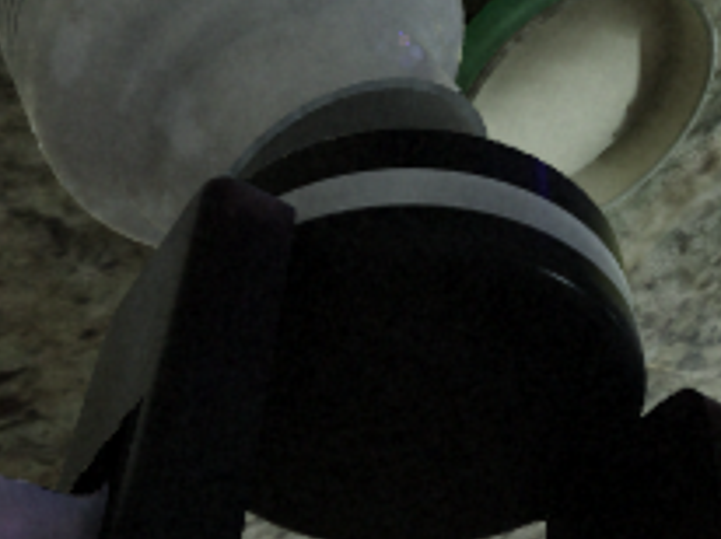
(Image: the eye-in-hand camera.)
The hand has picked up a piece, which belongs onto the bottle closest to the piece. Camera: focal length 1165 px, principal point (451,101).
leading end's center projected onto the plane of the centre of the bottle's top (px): (350,208)
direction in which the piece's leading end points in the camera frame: [-0.04, -0.60, 0.80]
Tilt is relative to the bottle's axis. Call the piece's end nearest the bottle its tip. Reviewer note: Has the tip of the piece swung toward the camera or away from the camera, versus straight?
The tip has swung 13° away from the camera.
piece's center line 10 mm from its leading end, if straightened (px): (458,375)
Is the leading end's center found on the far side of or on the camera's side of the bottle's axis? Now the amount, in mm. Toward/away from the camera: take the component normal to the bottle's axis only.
0.2 mm to the camera's side
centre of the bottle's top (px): (352,208)
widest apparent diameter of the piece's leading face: 438 px
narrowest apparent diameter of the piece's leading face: 308 px
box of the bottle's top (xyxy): [200, 76, 489, 324]
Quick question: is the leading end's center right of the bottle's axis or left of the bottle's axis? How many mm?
0.2 mm left
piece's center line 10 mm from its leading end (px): (408,381)
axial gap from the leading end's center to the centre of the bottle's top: 12.6 mm
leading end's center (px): (406,295)
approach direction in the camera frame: [-0.47, -0.58, 0.67]
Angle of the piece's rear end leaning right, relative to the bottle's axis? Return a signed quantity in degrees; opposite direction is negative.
-23
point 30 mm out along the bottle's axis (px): (503,440)
